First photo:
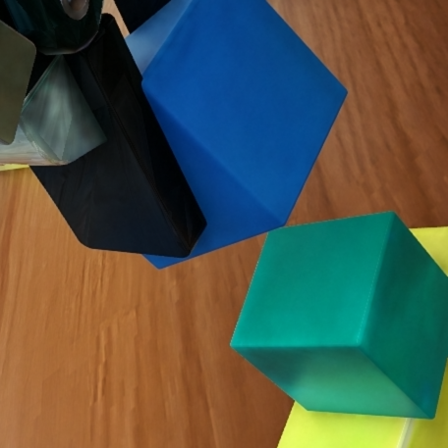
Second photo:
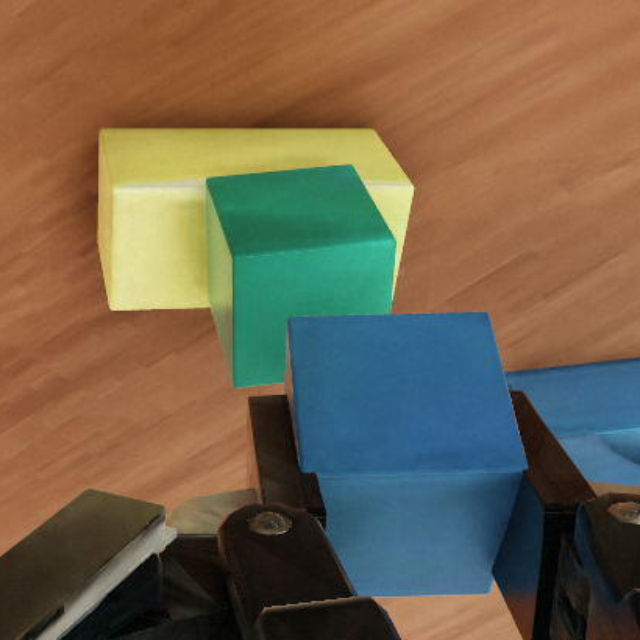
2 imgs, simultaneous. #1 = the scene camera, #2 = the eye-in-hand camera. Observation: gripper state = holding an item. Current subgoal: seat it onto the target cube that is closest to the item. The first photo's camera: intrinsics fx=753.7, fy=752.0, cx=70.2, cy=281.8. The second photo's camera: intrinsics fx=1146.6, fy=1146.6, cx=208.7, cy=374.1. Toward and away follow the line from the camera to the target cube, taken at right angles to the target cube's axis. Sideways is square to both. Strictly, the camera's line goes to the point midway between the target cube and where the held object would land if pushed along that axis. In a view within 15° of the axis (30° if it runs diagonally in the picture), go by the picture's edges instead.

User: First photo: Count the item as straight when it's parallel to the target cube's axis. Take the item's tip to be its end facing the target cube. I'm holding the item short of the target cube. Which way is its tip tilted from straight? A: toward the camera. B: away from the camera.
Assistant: A
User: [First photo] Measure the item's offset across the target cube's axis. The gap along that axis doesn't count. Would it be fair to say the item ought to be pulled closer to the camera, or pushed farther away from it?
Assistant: pushed
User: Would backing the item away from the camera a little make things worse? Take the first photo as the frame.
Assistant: No
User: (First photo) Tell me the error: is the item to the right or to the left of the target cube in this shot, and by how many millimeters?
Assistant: To the right, 4.2 millimeters
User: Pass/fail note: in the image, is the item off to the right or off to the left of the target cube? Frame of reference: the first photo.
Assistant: Off to the right
